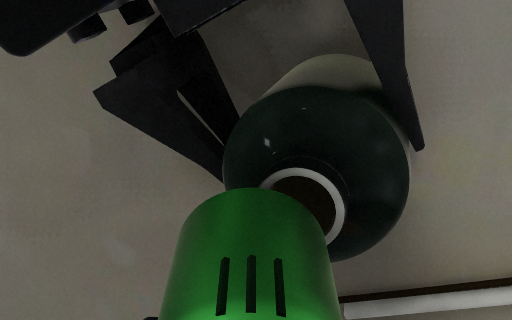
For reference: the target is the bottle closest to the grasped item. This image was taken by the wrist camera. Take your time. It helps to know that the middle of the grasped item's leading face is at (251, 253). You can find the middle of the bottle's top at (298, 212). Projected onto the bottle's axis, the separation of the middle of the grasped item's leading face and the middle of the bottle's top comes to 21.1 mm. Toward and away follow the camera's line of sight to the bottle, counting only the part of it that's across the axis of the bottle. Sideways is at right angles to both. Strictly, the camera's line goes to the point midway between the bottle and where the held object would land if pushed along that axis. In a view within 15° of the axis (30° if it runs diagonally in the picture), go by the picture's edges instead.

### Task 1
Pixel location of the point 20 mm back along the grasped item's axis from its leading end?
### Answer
(250, 306)
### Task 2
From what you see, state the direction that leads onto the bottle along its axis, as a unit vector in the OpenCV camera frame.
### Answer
[0.24, -0.31, 0.92]
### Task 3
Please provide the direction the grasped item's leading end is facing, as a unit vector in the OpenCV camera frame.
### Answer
[0.00, -0.40, 0.91]
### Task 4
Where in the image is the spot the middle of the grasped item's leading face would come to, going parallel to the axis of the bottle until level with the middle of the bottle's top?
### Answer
(270, 218)
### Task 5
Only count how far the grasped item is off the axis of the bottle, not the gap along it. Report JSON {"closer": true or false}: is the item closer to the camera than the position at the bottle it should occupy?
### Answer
{"closer": false}
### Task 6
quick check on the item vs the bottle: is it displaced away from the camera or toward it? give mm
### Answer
away from the camera, 5.4 mm
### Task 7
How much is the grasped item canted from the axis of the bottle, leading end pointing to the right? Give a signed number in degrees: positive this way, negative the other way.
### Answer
-15
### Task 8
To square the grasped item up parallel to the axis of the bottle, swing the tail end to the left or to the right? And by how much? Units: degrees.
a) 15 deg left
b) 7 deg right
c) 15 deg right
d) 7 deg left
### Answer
a
